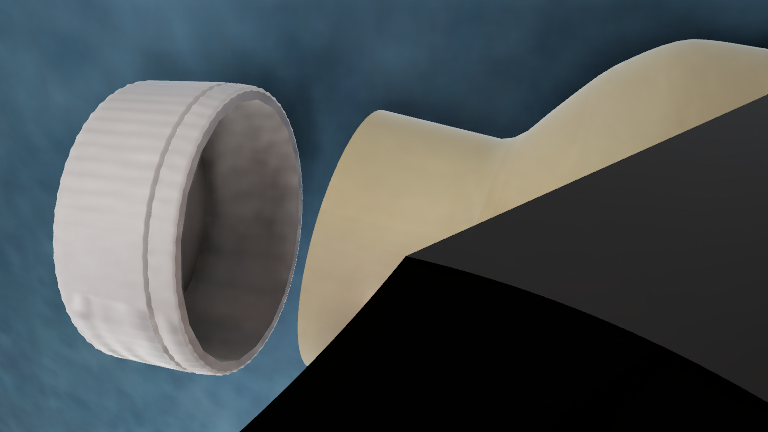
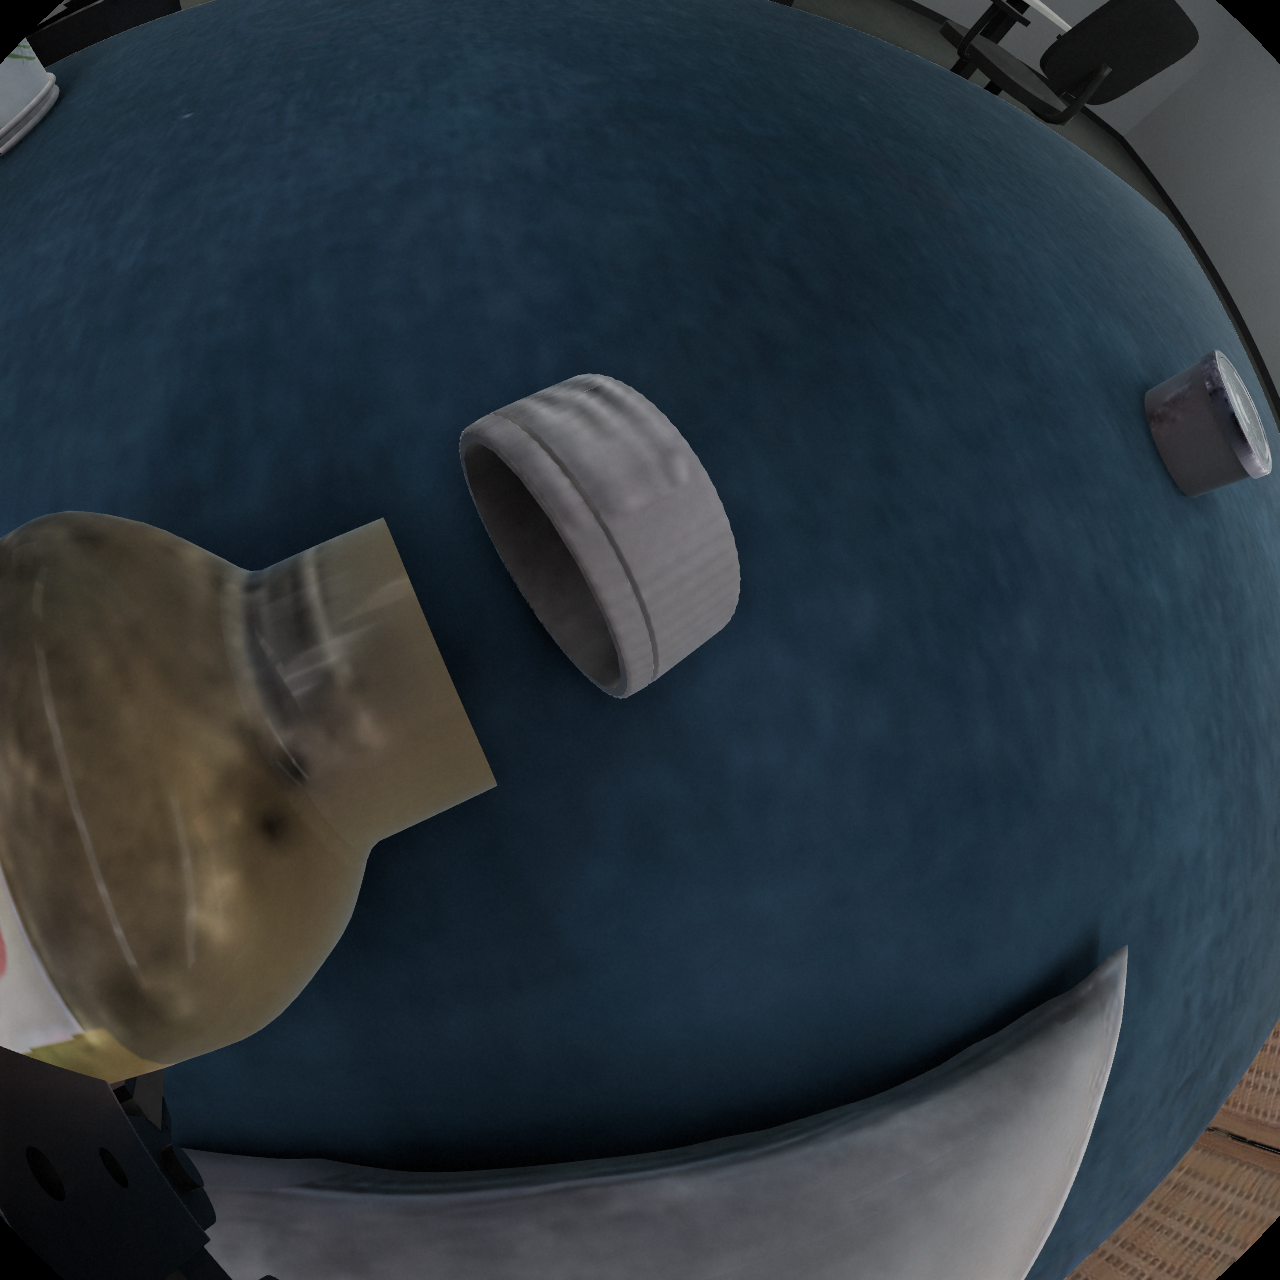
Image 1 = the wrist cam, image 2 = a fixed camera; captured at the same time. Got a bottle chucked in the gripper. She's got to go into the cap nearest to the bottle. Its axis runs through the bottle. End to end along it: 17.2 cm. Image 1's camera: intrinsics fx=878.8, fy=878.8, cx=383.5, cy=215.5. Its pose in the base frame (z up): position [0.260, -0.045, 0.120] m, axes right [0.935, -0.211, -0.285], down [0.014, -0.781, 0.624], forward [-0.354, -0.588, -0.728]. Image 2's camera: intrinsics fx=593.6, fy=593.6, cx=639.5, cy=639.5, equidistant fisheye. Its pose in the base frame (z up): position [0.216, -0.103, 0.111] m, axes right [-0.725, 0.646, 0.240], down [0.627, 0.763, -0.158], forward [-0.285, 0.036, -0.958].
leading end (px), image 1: (351, 239)
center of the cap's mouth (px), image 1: (248, 231)
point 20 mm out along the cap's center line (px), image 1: (383, 247)
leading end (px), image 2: (435, 653)
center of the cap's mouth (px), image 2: (535, 568)
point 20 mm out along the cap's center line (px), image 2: (403, 652)
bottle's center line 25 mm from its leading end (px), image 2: (255, 735)
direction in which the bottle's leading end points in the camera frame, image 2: [0.85, -0.39, 0.34]
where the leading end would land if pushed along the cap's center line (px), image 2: (548, 581)
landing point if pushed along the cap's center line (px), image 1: (237, 226)

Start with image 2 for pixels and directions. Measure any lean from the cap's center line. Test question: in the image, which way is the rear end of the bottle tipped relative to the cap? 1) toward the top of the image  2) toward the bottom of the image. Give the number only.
1

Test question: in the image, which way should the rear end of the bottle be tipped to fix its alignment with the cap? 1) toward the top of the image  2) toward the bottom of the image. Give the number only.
2

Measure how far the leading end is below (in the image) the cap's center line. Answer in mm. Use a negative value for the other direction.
2.3

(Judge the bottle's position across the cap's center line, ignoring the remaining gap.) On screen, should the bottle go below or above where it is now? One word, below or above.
above

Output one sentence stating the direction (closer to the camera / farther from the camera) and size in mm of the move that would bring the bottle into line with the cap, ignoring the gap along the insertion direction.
Move it 2.6 mm farther from the camera.

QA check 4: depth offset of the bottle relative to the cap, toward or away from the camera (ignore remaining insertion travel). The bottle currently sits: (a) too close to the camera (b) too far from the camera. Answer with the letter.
a

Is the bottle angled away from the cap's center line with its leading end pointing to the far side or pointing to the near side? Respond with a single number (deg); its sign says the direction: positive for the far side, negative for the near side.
2

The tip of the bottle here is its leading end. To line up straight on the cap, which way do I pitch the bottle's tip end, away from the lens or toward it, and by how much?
Toward the lens, 2°

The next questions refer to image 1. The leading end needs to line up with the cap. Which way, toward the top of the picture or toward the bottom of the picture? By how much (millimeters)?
0.5 mm down

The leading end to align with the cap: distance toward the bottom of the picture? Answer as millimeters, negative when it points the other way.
0.5
